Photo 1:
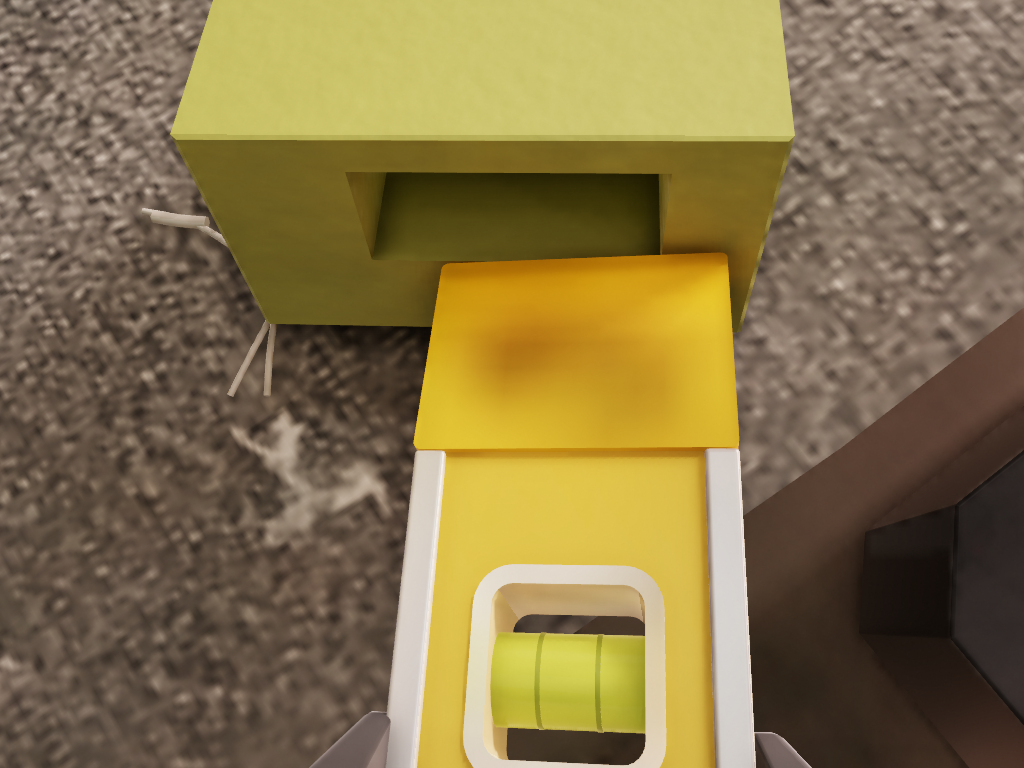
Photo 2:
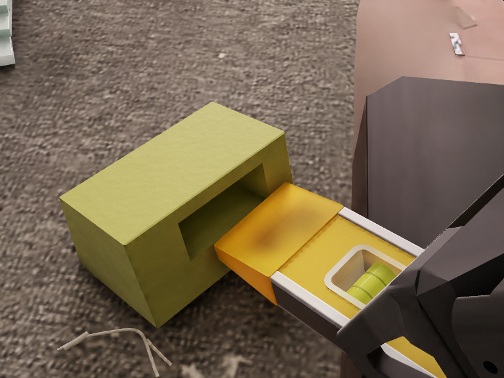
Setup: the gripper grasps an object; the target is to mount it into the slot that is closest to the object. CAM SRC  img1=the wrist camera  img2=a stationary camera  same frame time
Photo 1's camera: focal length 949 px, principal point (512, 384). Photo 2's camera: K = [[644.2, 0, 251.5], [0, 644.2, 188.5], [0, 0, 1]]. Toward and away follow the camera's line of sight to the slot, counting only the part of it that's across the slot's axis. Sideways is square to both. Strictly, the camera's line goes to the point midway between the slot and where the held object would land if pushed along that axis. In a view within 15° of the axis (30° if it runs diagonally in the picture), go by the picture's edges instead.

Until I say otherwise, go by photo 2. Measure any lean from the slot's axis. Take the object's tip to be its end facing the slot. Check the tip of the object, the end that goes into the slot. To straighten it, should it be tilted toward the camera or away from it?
Away from it
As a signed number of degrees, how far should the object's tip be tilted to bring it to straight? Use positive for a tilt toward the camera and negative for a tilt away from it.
-2.9°
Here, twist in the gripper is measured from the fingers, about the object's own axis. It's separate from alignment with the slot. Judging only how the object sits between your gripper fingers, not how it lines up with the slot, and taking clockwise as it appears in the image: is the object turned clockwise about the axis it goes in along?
No
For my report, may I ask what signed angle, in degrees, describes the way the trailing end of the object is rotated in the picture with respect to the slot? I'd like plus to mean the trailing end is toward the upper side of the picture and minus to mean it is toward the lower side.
-2.0°
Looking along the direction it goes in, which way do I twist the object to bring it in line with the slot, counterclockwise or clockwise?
Twist it 5.4° clockwise.
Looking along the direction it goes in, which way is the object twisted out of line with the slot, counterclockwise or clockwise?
It's twisted 5.4° counterclockwise out of line.
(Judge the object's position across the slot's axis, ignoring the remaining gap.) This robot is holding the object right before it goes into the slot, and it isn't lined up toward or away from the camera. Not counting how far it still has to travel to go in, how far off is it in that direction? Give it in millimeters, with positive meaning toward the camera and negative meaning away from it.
-14 mm
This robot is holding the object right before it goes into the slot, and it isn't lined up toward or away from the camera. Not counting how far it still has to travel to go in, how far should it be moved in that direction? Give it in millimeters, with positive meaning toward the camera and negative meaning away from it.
+14 mm
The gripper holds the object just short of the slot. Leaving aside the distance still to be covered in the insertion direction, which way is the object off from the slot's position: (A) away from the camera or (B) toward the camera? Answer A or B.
A
